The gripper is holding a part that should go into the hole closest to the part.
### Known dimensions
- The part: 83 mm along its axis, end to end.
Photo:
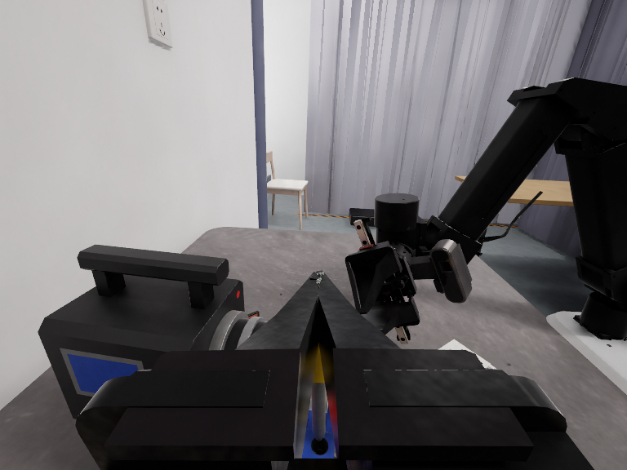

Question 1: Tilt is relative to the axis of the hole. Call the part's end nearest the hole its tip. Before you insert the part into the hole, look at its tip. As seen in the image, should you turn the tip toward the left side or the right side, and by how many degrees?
The left side, 3 degrees

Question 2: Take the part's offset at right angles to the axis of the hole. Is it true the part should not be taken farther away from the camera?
Yes

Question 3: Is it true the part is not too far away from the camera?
No

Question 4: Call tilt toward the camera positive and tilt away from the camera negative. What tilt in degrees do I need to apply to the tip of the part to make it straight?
+2°

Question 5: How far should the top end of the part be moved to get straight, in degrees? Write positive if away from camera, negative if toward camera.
+2°

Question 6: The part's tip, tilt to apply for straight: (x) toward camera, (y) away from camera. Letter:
x
